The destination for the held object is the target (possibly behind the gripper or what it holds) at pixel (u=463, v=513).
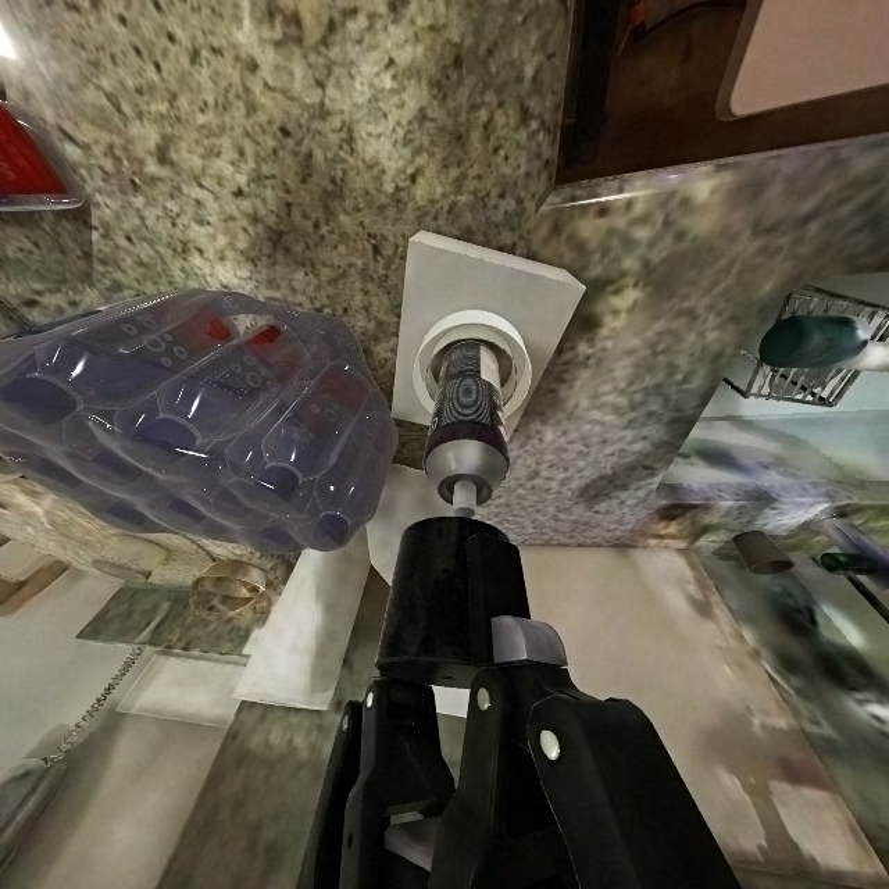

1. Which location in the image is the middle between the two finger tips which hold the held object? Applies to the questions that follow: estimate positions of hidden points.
[448, 557]
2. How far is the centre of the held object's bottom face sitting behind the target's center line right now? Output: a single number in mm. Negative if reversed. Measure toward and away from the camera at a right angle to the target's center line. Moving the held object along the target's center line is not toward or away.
2.6
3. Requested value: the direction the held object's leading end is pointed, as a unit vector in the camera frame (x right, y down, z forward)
[0.09, -0.67, 0.74]
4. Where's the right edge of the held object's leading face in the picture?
[511, 551]
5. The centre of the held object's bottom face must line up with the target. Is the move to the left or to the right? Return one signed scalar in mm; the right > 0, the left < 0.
3.3
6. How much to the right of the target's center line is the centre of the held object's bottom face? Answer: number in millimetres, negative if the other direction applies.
-3.3
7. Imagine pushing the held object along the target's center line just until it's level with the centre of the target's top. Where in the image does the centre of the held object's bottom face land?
[457, 515]
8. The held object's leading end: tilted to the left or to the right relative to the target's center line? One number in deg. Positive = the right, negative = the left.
0.0
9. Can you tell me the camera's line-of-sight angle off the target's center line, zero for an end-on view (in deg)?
56.4 deg
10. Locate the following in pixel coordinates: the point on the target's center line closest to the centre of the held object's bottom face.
[462, 545]
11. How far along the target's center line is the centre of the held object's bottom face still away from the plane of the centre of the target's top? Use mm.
17.1 mm
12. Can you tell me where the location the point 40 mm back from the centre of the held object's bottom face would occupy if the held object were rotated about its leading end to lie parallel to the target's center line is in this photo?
[449, 650]
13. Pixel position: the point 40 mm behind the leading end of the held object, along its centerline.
[449, 650]
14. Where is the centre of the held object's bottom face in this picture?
[455, 547]
